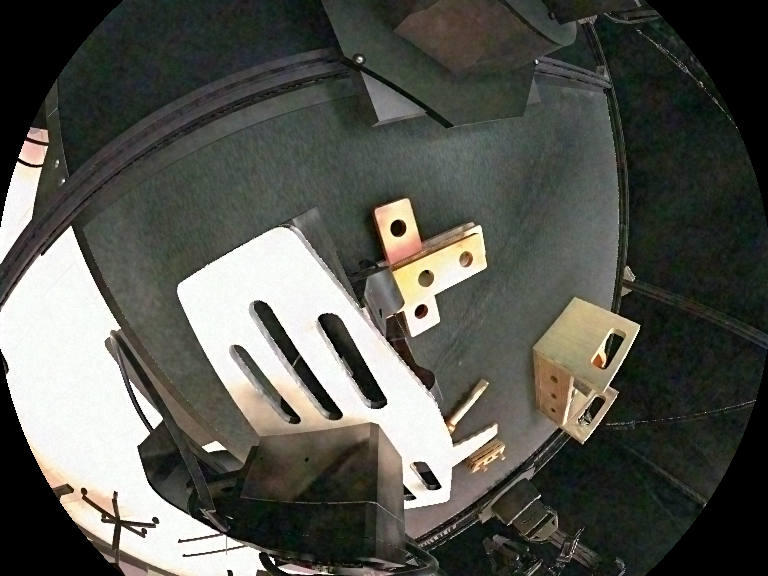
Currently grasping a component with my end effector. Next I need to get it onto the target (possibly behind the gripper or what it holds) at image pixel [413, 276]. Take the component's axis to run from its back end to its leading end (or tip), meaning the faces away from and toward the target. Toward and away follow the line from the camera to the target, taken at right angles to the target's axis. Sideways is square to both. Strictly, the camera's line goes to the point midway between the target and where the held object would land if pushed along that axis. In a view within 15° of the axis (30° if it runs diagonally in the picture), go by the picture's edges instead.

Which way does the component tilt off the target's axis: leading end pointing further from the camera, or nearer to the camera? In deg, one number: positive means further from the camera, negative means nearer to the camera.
6

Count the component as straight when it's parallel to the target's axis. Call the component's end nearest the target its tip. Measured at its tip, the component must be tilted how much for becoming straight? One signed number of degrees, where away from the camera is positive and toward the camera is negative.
-6°

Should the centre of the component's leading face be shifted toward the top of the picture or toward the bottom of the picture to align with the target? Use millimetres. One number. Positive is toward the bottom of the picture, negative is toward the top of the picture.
2.6

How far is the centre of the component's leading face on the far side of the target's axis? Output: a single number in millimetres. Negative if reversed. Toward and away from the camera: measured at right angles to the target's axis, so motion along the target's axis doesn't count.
2.7

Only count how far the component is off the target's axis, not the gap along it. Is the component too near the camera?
No

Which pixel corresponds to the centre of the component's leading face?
(422, 276)

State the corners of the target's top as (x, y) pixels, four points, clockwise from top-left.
(312, 305), (481, 223), (486, 255), (330, 339)

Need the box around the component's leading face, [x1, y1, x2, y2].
[345, 231, 483, 327]

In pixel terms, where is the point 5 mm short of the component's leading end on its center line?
(425, 278)

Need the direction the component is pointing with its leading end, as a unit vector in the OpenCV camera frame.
[-0.32, -0.27, 0.91]

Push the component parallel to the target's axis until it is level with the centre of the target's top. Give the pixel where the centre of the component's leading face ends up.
(417, 274)

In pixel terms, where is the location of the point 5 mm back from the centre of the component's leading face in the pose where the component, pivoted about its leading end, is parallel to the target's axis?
(426, 278)
